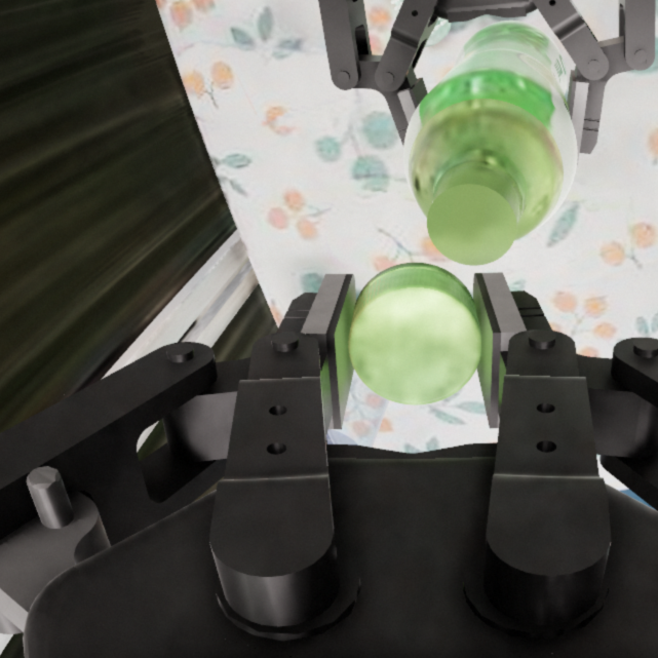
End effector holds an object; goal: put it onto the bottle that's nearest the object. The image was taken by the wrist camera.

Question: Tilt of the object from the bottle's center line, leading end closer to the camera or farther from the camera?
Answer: farther
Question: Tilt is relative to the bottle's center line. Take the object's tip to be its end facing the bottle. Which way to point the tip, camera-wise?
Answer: Toward the camera.
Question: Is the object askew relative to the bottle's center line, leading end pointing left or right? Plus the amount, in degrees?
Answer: 8 deg left
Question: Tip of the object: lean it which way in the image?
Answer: Right
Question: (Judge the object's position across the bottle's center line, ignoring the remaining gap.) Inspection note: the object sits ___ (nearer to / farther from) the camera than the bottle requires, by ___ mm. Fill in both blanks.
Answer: Farther from, 14 mm
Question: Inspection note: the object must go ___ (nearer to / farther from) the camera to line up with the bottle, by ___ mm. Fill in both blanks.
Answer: Nearer to, 14 mm
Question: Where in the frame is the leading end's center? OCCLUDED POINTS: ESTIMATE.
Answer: x=415, y=320
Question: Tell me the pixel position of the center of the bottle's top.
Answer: x=471, y=226
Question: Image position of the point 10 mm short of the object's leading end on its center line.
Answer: x=415, y=337
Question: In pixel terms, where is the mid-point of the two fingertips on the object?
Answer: x=414, y=320
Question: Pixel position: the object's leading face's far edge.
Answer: x=400, y=374
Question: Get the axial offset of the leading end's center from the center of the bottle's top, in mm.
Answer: 32
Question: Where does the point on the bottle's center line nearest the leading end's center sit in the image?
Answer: x=454, y=284
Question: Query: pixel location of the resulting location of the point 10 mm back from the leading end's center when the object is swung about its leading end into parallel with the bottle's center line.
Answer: x=406, y=344
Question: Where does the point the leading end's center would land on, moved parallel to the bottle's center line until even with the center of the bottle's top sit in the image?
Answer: x=437, y=259
